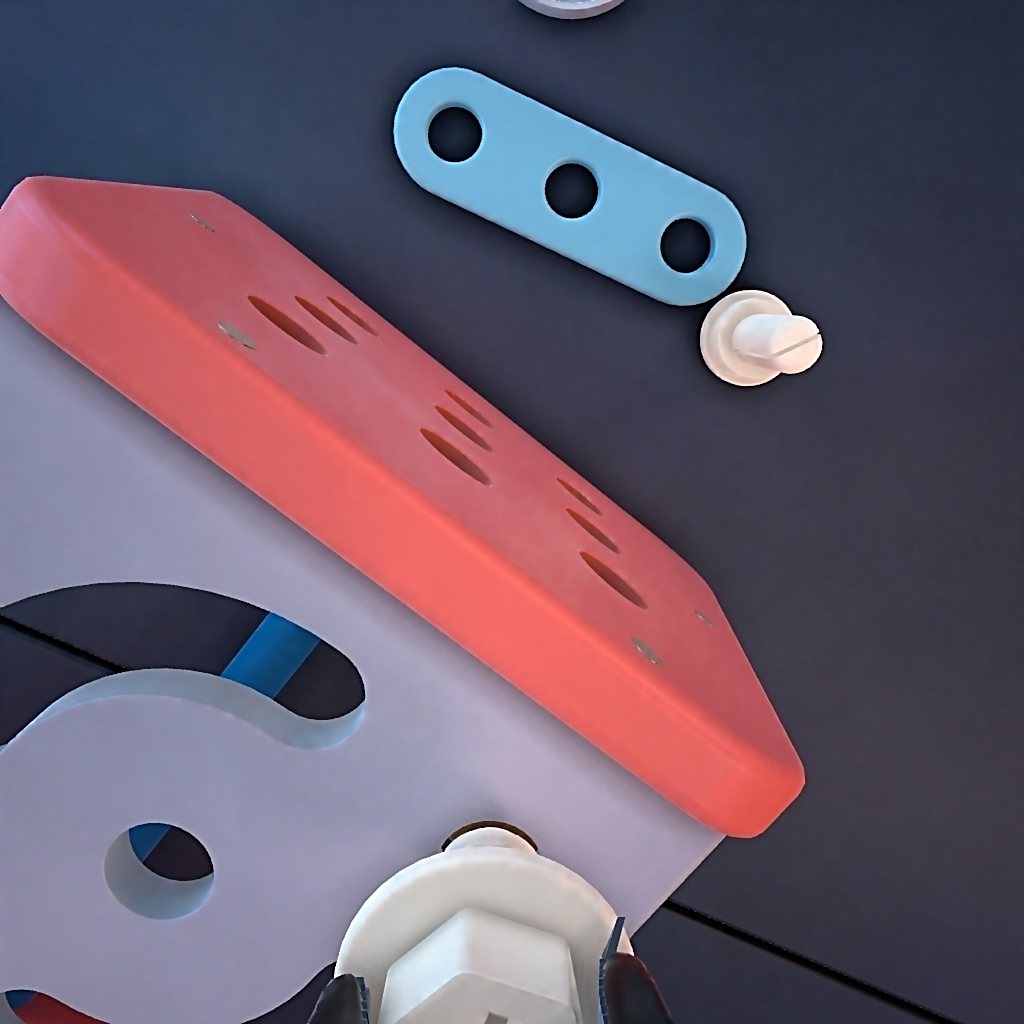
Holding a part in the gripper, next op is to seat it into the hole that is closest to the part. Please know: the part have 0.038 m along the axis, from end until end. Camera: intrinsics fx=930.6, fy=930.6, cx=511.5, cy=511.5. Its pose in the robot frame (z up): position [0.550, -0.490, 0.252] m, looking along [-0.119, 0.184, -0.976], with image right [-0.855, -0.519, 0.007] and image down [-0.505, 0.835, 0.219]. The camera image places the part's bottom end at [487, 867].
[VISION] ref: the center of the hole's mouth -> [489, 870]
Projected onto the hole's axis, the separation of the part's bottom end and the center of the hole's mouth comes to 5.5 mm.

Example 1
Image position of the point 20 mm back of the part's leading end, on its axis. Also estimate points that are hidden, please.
[484, 959]
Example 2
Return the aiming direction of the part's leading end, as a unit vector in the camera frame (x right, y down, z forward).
[-0.01, -0.15, 0.99]
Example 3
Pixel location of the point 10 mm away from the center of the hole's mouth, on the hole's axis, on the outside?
[487, 915]
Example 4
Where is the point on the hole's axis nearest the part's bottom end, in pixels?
[488, 893]
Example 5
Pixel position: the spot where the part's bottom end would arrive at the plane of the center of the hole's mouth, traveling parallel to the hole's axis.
[488, 844]
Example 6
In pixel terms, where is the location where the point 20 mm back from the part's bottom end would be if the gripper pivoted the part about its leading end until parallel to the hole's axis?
[484, 970]
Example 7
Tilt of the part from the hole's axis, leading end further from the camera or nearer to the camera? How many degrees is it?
4.1° further
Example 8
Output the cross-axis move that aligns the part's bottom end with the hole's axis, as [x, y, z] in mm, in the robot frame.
[-2.2, 3.4, 0.0]
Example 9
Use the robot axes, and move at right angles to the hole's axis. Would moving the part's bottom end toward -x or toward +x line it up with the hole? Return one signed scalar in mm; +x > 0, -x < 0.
-2
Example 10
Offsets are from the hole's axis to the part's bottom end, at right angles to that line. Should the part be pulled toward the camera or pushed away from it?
pushed
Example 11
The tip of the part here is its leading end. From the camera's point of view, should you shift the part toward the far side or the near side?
The far side
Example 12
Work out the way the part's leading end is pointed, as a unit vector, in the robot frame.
[-0.04, 0.06, -1.00]
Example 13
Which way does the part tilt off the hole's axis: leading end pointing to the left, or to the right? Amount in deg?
0.1° right
